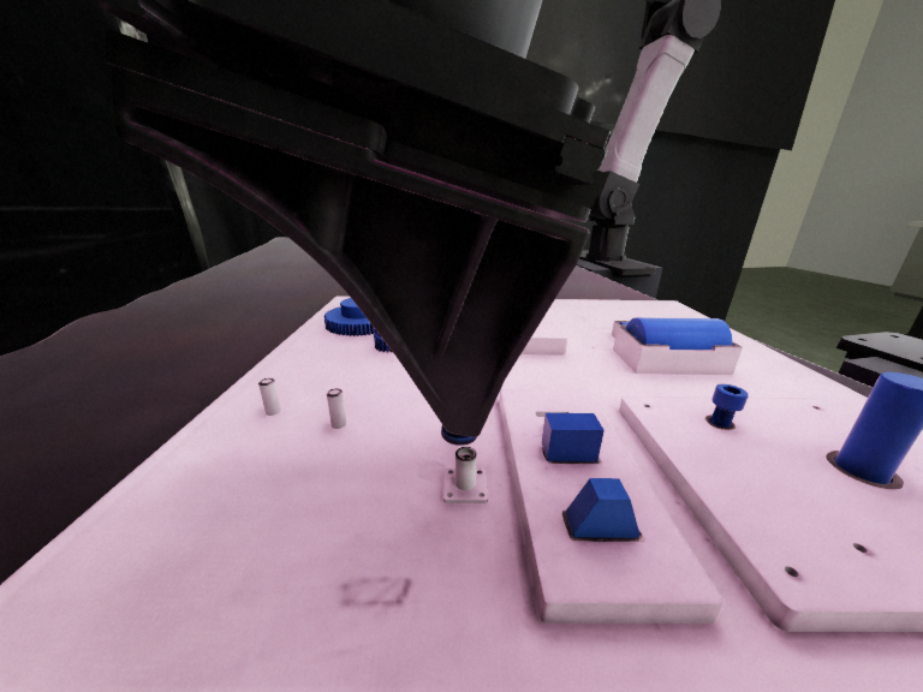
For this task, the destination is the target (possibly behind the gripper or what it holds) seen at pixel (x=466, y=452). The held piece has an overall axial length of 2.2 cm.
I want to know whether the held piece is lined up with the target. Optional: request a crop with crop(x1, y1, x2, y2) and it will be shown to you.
crop(400, 360, 530, 490)
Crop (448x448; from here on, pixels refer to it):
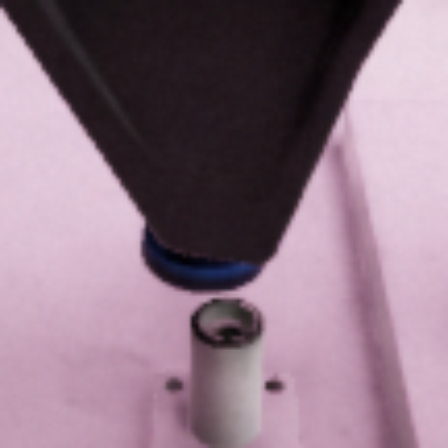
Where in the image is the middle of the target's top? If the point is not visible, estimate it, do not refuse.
x=227, y=319
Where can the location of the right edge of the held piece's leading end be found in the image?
x=267, y=259
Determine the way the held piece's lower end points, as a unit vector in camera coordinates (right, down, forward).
[-0.05, 0.92, 0.38]
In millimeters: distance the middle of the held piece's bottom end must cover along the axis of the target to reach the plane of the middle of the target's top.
6 mm
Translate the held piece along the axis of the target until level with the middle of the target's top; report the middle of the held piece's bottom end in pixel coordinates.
x=203, y=301
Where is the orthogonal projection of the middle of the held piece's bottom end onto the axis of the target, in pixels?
x=228, y=273
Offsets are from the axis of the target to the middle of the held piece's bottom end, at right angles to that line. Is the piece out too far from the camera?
Yes
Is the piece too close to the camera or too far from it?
Too far
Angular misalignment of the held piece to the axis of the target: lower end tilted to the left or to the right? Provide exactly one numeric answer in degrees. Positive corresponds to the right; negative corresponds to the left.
-2
